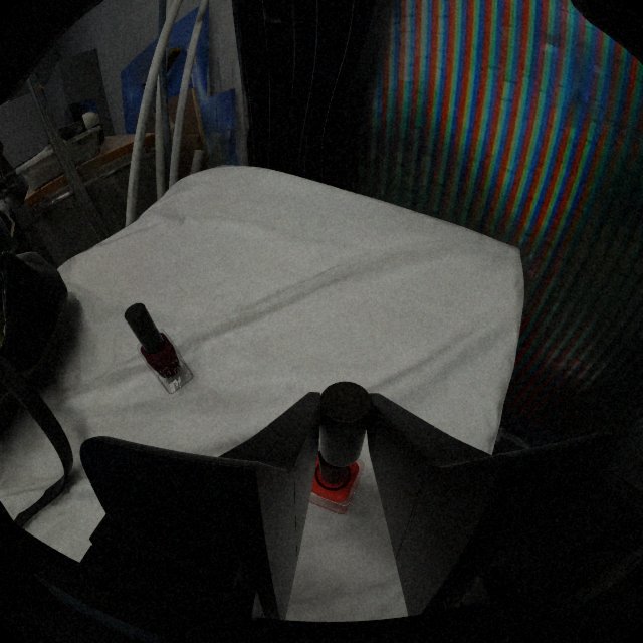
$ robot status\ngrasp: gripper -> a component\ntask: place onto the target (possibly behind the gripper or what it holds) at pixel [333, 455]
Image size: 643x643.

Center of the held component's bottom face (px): (340, 448)
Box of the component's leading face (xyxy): [320, 431, 361, 467]
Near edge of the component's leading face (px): (340, 467)
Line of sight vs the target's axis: 18 degrees
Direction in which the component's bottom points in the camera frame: [0.00, 0.77, 0.63]
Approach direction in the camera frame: [0.03, 0.69, 0.72]
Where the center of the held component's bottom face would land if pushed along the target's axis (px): (340, 451)

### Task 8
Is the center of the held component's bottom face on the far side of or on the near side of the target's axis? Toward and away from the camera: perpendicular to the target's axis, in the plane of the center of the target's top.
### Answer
Far side

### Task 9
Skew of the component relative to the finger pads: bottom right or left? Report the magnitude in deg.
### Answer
2 degrees right

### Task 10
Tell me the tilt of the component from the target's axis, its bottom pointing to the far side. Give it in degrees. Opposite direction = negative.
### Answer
-7
